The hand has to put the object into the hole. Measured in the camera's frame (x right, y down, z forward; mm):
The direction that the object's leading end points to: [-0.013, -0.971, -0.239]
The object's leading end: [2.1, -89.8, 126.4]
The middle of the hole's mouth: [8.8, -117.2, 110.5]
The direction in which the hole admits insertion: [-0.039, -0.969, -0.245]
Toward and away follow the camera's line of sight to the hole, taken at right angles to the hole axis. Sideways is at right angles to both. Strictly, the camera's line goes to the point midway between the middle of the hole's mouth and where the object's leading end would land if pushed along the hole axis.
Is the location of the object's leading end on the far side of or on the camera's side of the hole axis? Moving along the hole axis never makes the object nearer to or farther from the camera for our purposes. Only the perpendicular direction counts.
far side
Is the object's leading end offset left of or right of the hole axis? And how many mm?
8.3 mm left
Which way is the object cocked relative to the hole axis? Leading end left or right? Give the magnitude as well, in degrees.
1° right
